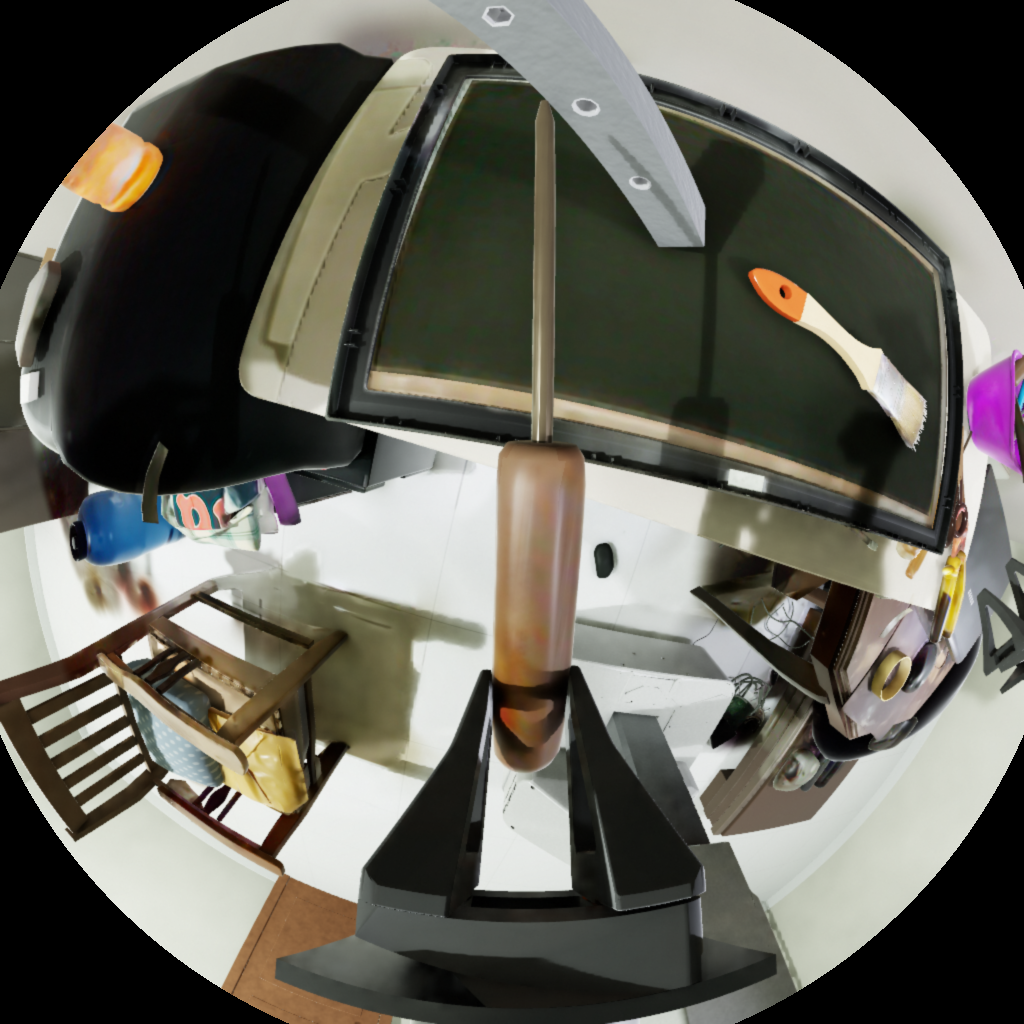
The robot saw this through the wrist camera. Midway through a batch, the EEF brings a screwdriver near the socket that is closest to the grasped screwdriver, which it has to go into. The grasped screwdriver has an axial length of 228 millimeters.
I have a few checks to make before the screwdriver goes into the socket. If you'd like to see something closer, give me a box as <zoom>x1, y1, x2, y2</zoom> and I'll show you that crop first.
<zoom>460, 0, 630, 170</zoom>
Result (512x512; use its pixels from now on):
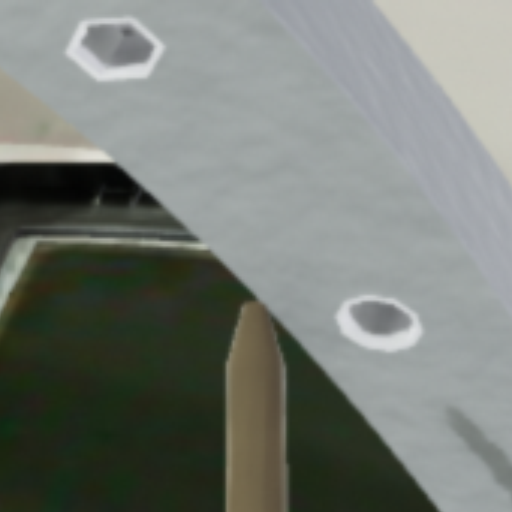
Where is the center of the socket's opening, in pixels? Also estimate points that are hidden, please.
(379, 323)
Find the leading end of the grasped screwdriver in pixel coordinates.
(254, 308)
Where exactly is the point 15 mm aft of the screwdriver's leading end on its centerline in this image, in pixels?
(256, 406)
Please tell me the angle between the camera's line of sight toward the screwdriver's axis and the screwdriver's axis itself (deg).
45.9
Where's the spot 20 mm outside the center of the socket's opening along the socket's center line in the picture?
(359, 427)
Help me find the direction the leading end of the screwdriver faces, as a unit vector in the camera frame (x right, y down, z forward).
[0.02, -0.96, -0.29]
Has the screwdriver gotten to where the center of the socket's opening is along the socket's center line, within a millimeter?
no
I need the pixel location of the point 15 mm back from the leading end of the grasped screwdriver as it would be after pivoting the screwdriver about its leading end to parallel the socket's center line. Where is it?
(231, 392)
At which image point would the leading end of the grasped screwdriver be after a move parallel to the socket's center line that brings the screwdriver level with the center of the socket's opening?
(272, 246)
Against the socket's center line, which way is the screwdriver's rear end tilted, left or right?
right
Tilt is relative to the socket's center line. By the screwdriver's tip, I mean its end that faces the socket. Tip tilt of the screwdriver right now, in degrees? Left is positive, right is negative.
+9.6°
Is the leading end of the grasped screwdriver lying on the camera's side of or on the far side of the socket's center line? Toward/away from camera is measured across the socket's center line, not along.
camera's side
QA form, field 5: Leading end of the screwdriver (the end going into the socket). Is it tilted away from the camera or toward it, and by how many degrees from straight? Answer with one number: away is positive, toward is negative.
-6.6°
